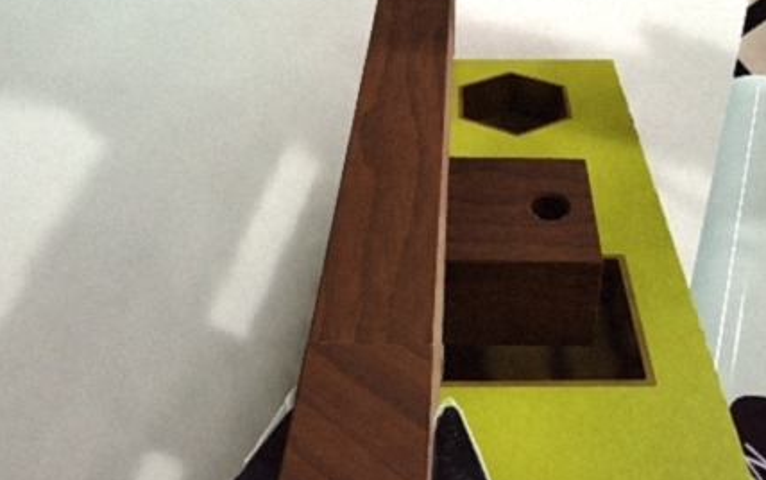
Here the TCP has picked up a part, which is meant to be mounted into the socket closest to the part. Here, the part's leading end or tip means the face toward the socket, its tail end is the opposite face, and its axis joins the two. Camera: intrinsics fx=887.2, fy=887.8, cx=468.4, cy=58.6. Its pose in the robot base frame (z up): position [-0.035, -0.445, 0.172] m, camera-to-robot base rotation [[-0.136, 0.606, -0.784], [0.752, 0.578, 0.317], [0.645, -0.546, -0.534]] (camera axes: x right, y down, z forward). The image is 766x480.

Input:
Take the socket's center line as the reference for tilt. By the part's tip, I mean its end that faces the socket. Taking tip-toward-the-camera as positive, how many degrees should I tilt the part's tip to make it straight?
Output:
3.3 degrees

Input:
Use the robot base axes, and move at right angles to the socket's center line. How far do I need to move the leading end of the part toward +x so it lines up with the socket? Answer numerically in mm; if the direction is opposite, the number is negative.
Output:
2.9

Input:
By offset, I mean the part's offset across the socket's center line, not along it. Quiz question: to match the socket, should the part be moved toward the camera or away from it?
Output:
Toward it

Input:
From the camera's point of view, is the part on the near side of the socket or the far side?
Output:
The far side.

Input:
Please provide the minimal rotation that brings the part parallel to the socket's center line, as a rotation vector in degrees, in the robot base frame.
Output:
[1, -3, -2]

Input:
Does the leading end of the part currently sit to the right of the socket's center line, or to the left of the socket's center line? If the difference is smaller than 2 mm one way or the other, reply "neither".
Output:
Left

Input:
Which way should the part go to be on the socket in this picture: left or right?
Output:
right
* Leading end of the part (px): [499, 287]
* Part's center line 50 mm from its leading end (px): [510, 59]
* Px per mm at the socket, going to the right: 5.4
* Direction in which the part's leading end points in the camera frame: [-0.02, 0.86, 0.52]
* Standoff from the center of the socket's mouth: 3.0 mm
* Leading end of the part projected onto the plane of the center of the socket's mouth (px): [499, 299]
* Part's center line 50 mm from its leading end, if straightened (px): [506, 50]
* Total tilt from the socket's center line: 3.4°
